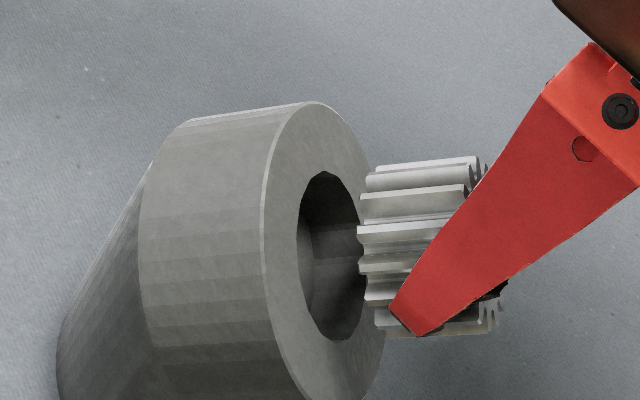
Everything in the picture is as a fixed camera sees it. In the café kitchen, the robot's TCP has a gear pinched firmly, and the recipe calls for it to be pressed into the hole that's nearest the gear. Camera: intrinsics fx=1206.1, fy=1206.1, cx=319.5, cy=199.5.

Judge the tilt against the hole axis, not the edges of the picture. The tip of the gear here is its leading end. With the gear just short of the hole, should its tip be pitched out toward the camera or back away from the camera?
Back away from the camera
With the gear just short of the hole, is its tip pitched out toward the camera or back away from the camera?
Out toward the camera
